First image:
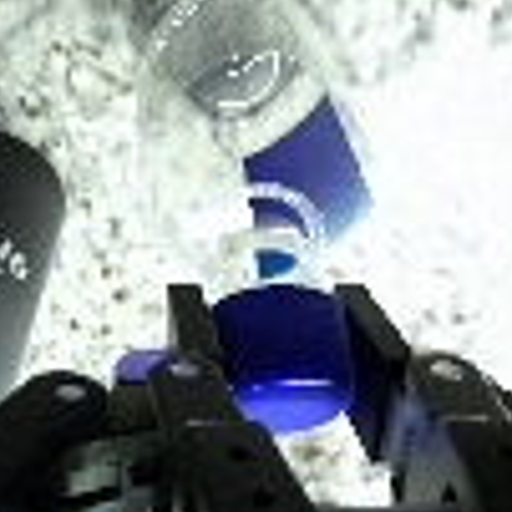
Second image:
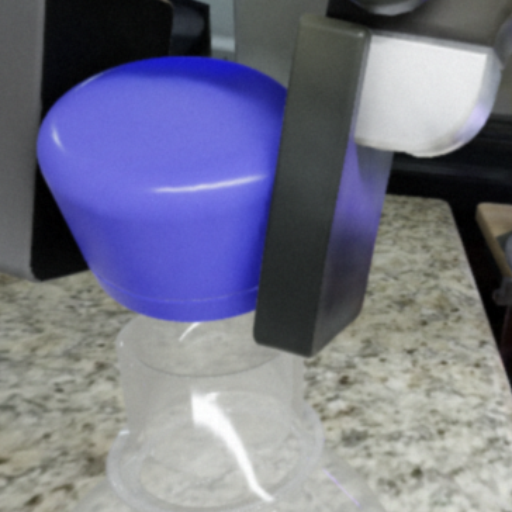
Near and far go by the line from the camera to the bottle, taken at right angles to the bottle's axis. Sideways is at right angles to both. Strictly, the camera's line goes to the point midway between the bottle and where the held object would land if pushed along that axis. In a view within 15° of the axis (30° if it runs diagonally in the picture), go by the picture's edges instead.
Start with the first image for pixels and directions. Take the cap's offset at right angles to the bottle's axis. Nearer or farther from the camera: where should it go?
farther
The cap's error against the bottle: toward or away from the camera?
Toward
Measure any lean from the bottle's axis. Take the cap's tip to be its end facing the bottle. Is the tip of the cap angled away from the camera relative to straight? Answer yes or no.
no
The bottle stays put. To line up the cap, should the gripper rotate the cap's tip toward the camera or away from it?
Rotate the tip 24° away from the camera.
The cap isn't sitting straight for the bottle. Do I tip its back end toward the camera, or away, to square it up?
Toward
